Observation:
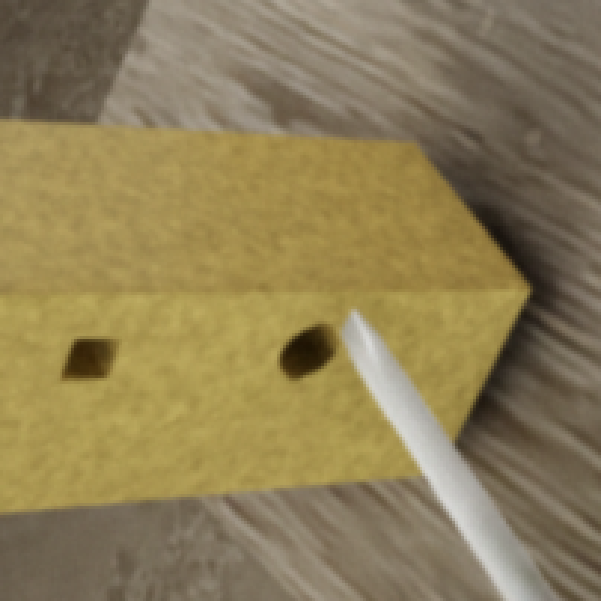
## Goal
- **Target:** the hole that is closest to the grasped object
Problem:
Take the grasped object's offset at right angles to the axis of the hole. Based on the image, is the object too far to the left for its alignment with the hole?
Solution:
No

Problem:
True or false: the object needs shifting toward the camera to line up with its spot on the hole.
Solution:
False

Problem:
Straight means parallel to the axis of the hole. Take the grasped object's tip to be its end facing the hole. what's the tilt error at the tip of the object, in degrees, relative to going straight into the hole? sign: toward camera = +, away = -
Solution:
-6°

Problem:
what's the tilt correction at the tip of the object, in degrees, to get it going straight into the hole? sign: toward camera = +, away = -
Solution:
+6°
